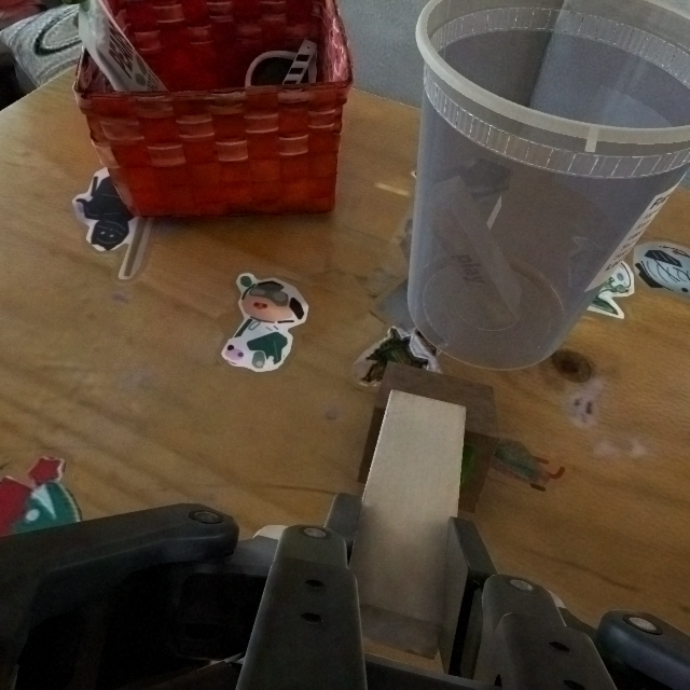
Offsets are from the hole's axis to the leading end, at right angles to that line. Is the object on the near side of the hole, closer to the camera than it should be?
Yes
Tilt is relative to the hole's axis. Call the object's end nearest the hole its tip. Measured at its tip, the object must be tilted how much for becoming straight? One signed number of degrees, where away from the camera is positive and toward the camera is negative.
+13°
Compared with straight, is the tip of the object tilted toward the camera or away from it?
The tip is tilted 13° toward the camera.
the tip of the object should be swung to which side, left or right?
left
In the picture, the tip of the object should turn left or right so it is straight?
left
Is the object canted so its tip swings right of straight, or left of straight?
Right
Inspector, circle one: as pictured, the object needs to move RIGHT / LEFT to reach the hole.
Right
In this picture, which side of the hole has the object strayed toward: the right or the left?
It has strayed toward the left.
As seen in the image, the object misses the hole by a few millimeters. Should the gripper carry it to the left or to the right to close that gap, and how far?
To the right, 3 mm
